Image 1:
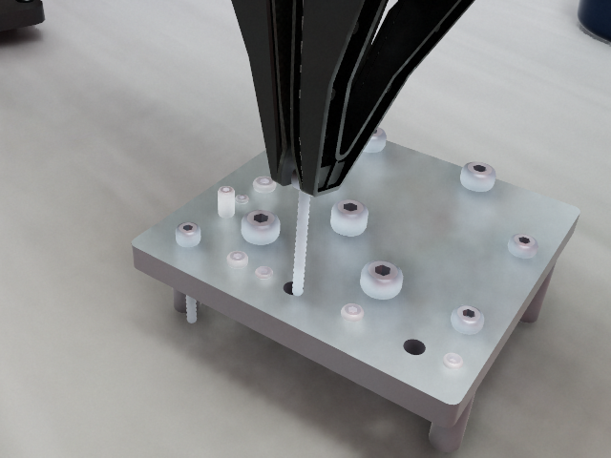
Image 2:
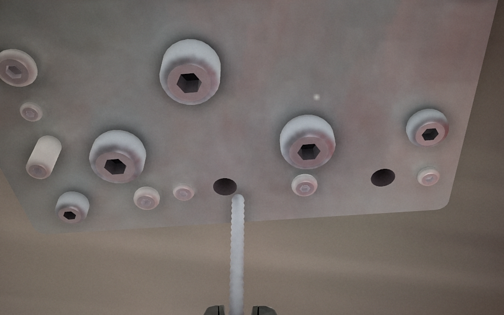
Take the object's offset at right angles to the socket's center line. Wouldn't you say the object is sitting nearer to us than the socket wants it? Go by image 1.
Yes
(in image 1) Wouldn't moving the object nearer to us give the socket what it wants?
No
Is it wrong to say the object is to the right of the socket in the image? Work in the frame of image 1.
No
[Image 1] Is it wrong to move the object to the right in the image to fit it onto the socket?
Yes
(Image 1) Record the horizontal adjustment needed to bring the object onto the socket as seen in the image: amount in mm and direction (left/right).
1.3 mm left
